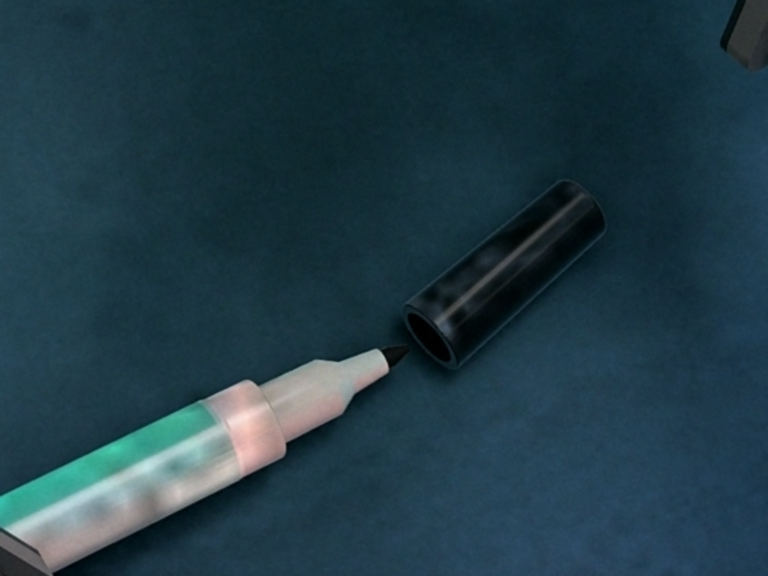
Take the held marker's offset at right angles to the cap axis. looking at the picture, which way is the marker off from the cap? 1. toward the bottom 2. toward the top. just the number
2
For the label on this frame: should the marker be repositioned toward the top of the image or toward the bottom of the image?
Bottom
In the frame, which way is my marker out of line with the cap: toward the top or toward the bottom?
top
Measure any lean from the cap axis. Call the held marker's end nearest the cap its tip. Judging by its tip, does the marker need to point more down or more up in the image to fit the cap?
up
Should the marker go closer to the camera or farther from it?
Farther
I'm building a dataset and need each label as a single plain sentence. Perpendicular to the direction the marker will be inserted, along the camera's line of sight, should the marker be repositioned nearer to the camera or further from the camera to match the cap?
It should be repositioned further from the camera.
